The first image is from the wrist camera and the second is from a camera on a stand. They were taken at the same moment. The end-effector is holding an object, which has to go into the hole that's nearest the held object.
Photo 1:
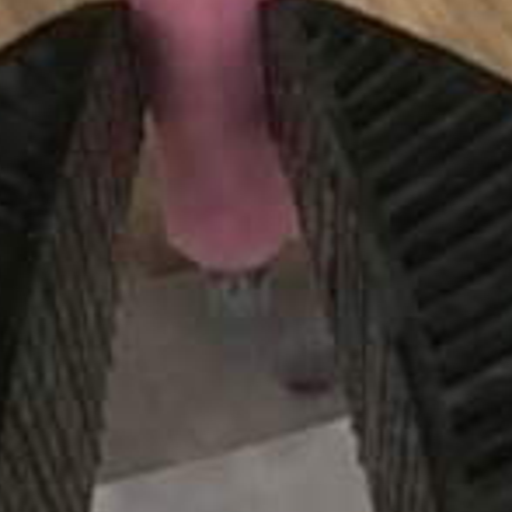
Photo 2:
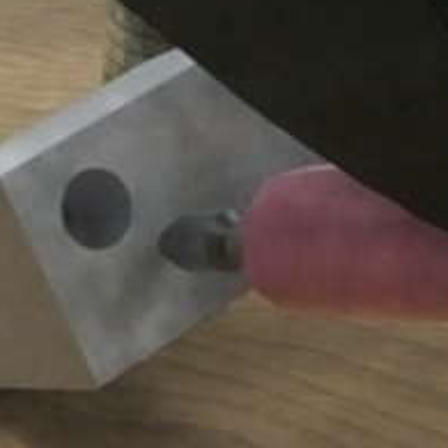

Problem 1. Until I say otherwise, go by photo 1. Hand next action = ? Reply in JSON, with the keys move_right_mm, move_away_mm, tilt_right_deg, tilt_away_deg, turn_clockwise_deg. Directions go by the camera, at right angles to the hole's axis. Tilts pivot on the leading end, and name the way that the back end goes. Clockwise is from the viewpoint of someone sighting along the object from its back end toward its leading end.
{"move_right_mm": 6.9, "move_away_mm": -5.0, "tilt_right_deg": 1, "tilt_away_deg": -5, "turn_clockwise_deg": 0}
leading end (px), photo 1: (242, 323)
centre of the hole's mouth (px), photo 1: (309, 363)
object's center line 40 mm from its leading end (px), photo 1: (214, 64)
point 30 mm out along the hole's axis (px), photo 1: (309, 209)
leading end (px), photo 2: (169, 242)
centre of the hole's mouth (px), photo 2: (96, 209)
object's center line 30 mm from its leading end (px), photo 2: (402, 237)
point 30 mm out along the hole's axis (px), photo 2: (303, 160)
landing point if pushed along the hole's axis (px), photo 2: (163, 243)
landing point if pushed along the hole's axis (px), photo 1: (242, 327)
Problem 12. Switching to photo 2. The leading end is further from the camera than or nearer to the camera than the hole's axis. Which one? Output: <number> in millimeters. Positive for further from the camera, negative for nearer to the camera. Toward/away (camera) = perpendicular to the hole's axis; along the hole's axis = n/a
+7.0
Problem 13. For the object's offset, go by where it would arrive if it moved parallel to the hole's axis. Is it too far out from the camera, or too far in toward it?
Too far out from the camera, 7.0 mm.
